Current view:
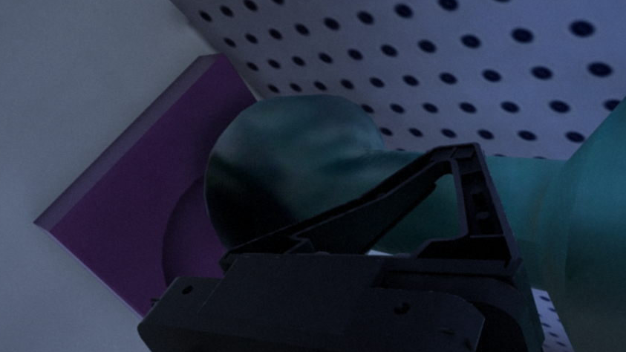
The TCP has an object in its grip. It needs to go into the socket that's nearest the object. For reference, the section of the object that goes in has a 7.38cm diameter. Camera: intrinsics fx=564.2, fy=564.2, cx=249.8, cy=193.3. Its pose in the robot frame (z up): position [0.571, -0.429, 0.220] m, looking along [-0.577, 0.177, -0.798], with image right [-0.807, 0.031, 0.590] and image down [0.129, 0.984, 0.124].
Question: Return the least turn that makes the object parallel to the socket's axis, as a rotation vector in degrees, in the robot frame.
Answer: [-1, 1, 0]

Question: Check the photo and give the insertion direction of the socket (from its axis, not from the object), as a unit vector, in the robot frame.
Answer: [0.00, 0.00, -1.00]

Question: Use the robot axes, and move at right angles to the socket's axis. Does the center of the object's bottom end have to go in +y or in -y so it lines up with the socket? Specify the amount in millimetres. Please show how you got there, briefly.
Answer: Move down in the image ≈ 30.5 mm, along [0.35, 0.94, 0.00]
Move away from the camera ≈ 3.1 mm, along [-0.94, 0.35, 0.00]
y: 30.5 × 0.94 + 3.1 × 0.35 = 29.8 mm
So: 29.8 mm +y

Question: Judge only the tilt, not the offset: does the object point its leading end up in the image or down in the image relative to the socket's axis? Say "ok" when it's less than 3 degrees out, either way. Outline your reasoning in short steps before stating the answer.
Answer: Leading end at (263, 183)
50 mm back along its center line: (346, 195)
If it were straight, that would be at (344, 197)
The difference has a component of 2.8 px up in the image
At about 2.64 px/mm, that's 2.8 / 2.64 = 1.1 mm
Its back end leans asin(1.1 / 50) = 1° that way, so its leading end points down in the image
So: ok

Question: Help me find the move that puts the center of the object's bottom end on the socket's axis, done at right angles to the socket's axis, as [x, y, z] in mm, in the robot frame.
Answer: [7.8, 29.7, 0.0]

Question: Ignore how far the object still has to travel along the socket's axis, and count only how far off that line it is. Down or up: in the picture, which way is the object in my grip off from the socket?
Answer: up

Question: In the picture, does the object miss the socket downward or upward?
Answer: It misses upward in the picture.

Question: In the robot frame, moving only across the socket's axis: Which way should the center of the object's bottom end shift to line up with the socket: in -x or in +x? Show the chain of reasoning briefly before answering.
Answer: Move down in the image ≈ 30.5 mm, along [0.35, 0.94, 0.00]
Move away from the camera ≈ 3.1 mm, along [-0.94, 0.35, 0.00]
x: 30.5 × 0.35 + 3.1 × -0.94 = 7.8 mm
So: +x

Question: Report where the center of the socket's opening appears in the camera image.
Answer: (236, 245)

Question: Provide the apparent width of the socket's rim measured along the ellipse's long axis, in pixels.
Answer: 169

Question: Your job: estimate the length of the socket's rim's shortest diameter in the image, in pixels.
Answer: 134

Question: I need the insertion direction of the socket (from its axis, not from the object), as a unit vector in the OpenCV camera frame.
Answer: [-0.59, -0.12, 0.80]

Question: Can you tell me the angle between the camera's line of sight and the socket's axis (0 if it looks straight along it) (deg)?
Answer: 37

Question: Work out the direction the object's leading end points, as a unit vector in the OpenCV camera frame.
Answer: [-0.60, -0.11, 0.79]

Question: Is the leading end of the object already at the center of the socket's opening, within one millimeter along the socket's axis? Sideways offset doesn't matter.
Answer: No

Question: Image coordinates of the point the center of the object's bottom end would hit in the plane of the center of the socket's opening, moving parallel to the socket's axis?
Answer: (248, 180)

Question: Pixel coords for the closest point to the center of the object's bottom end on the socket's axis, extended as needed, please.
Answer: (252, 250)

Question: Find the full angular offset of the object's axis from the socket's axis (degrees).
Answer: 1
